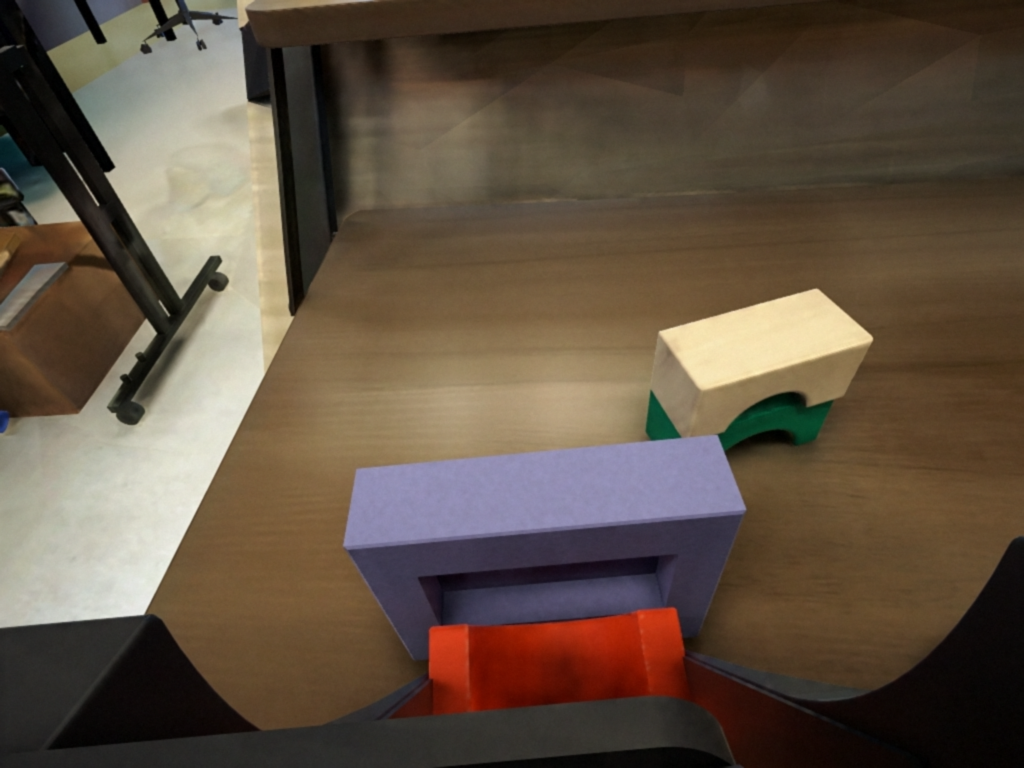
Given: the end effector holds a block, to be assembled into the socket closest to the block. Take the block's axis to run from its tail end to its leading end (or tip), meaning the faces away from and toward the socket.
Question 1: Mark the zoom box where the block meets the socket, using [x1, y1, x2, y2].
[320, 288, 800, 768]
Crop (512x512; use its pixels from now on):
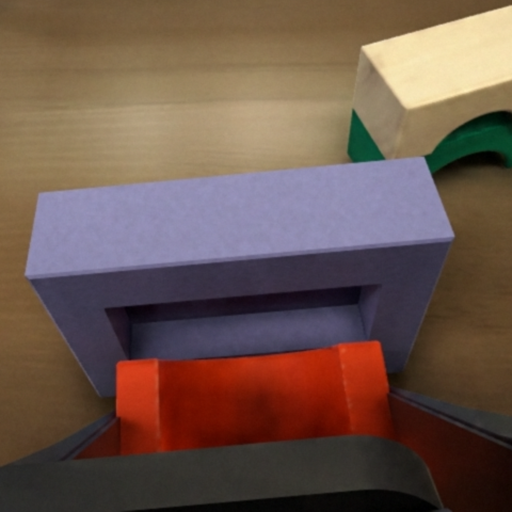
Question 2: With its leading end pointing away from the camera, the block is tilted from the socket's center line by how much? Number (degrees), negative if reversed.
-17
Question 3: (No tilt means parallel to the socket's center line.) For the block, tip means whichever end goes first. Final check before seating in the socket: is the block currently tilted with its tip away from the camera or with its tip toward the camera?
It is tilted with its tip 17° toward the camera.
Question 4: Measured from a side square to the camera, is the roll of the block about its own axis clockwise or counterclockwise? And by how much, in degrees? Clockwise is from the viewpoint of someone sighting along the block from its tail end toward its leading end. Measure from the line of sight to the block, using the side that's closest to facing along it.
1 degree clockwise
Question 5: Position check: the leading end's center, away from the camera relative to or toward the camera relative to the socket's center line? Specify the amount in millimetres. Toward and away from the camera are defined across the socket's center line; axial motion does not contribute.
2 mm away
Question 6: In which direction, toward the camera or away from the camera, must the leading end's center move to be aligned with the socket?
Toward
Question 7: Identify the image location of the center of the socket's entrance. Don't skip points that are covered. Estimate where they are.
(245, 327)
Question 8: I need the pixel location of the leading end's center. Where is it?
(247, 355)
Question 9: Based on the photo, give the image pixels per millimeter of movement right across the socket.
4.0
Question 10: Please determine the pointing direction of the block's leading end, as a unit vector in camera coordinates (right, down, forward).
[-0.06, -0.89, 0.46]
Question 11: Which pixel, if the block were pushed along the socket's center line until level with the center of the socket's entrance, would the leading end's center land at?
(244, 331)
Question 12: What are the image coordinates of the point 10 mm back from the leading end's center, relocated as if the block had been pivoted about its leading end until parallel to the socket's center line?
(251, 398)
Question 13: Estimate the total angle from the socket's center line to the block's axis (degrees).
17
